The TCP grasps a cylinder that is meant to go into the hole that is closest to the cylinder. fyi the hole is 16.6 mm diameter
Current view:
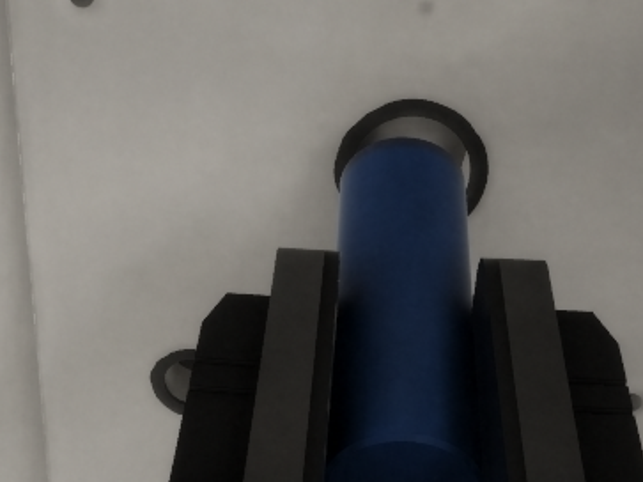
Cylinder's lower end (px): [402, 186]
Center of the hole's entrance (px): [410, 171]
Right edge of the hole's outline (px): [470, 167]
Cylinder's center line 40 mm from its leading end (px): [402, 416]
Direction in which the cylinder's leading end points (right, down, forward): [0.06, -0.67, 0.74]
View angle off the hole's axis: 24.3°
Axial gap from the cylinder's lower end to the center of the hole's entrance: 17 mm
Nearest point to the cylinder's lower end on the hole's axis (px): [414, 226]
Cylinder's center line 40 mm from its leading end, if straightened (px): [410, 353]
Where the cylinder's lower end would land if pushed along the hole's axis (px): [399, 134]
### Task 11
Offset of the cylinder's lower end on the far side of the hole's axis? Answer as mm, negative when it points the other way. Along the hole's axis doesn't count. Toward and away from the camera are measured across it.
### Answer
-6
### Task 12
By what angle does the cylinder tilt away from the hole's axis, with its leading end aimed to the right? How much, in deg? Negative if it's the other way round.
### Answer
1.9
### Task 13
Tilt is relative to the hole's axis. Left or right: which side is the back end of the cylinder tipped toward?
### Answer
Left
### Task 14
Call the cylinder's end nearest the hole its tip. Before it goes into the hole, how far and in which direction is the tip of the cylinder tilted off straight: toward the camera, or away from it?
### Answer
12.0° toward the camera
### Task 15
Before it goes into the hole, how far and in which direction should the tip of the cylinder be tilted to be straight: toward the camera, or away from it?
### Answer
12.0° away from the camera
